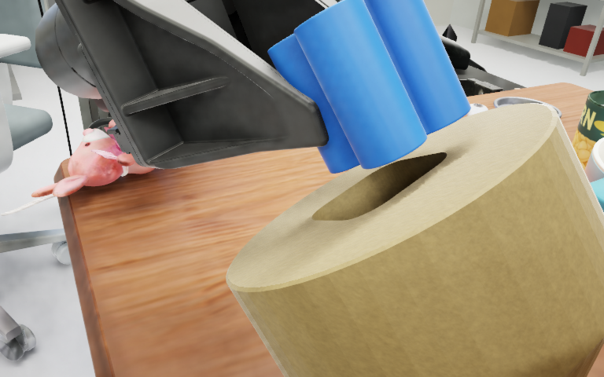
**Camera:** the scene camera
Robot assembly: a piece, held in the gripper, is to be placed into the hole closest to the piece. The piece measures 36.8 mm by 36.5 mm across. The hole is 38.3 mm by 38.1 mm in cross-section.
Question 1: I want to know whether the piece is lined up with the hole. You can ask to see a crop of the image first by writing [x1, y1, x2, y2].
[220, 0, 560, 340]
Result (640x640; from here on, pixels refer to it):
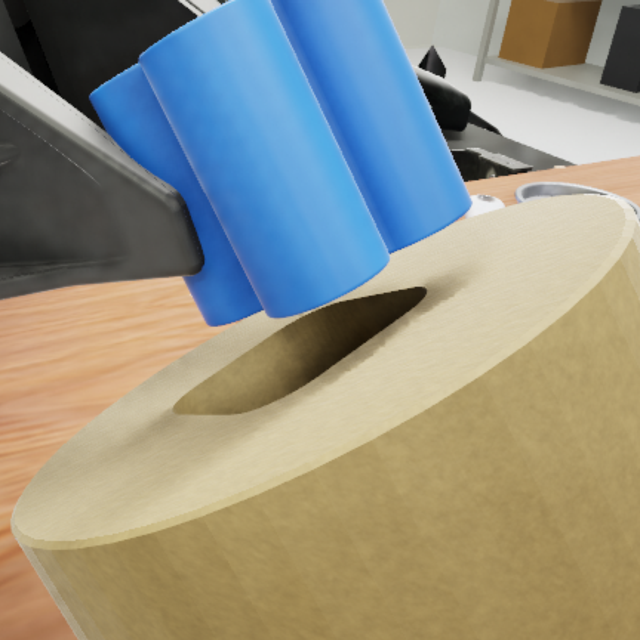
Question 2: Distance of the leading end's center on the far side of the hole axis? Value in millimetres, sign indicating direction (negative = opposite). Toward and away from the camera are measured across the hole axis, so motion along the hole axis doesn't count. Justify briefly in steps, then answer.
Leading end at (333, 266), hole at (292, 352)
Gap along the axis ≈ 9.8 mm
Pushed straight in, it lands at (362, 321)
Its miss has a component of 4.8 px toward the camera
Scale that way ≈ 1.41 px/mm
Offset = 4.8 / 1.41 = 3.4 mm
=> -3.4
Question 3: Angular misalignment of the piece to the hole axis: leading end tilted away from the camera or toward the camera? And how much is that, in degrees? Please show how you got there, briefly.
If it were straight, the piece would be seen about 81° from end-on
It's seen about 79° from end-on
Its back end leans 81 - 79 = 2° toward the camera, so its leading end points away from the camera
=> away, 2°
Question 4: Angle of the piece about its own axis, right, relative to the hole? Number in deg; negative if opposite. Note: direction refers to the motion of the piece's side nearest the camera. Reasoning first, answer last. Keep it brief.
Across its leading end, its midline runs from (246, 324) to (412, 214)
Matched to the hole, that would run from (244, 324) to (414, 213)
So it's rolled about 2° right
=> 2
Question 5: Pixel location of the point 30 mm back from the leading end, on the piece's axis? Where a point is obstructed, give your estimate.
(246, 86)
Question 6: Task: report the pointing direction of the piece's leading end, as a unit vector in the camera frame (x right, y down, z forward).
[0.46, 0.87, 0.19]
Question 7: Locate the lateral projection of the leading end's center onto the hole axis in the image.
(264, 299)
